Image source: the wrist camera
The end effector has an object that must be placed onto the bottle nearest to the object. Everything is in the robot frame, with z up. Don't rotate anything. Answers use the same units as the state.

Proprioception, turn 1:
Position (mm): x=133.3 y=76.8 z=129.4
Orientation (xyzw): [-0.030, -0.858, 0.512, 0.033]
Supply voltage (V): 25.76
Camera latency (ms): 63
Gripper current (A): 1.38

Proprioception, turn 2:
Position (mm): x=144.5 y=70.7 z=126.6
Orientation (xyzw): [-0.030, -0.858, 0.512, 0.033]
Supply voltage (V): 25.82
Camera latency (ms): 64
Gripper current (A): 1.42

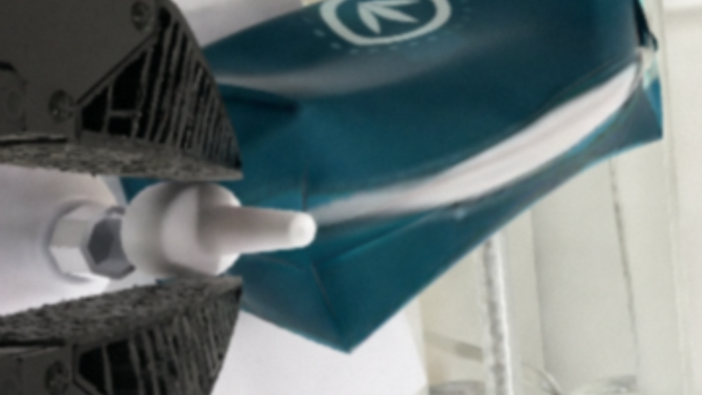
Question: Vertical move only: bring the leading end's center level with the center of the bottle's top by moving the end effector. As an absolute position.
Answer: x=144.5 y=70.7 z=121.3

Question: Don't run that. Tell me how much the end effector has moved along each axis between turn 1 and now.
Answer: x=11.2 y=-6.1 z=-2.8

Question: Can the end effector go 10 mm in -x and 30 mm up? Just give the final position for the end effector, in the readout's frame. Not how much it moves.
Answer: x=134.5 y=70.7 z=156.6
